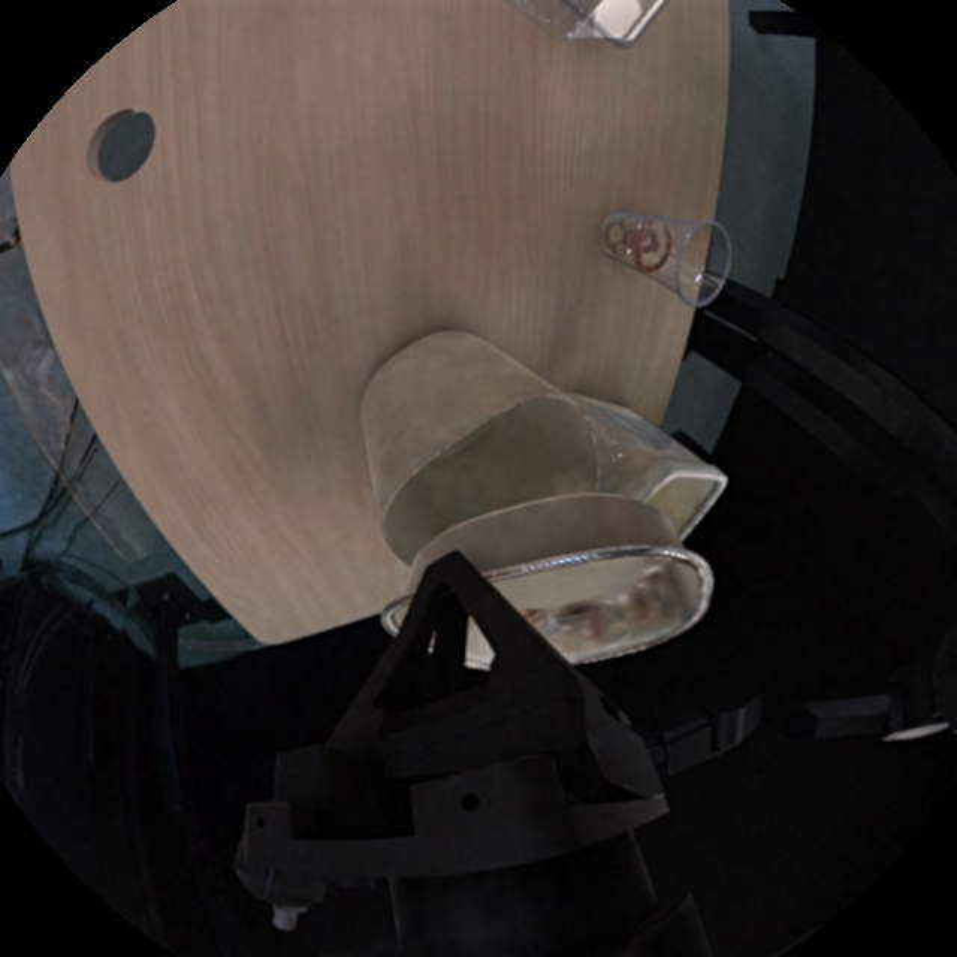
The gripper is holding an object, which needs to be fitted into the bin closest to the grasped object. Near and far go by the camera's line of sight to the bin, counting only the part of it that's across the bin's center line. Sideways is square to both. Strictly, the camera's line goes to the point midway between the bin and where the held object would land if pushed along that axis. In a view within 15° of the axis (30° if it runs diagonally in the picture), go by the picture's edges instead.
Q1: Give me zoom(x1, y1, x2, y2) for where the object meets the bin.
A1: zoom(200, 230, 780, 810)
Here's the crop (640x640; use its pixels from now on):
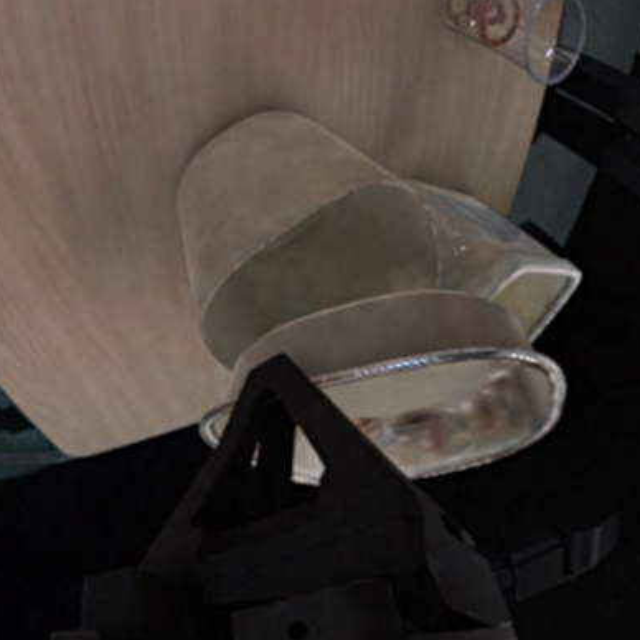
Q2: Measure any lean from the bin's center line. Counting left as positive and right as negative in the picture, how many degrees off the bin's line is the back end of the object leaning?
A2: 25°
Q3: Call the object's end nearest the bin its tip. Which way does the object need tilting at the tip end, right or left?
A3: Left
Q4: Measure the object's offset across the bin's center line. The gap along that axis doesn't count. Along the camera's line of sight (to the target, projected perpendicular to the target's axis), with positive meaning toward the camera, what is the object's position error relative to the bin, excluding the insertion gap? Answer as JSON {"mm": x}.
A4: {"mm": 12.7}
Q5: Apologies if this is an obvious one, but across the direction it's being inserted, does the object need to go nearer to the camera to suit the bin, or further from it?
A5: further
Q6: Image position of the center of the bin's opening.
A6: [337, 305]
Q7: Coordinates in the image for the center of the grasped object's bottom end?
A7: [387, 374]
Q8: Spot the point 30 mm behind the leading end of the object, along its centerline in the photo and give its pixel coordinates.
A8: [394, 434]
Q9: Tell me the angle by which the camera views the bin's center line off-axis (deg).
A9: 55°
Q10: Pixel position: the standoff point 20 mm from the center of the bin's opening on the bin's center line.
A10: [354, 330]
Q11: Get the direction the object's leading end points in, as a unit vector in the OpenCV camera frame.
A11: [-0.01, -0.76, 0.65]
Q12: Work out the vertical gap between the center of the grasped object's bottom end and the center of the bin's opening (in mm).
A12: 58.4 mm
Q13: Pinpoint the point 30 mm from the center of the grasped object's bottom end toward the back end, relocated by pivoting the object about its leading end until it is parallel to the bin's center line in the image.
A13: [422, 424]
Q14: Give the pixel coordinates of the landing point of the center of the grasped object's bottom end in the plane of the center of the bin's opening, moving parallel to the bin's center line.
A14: [332, 293]
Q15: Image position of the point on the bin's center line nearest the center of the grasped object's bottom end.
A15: [391, 384]
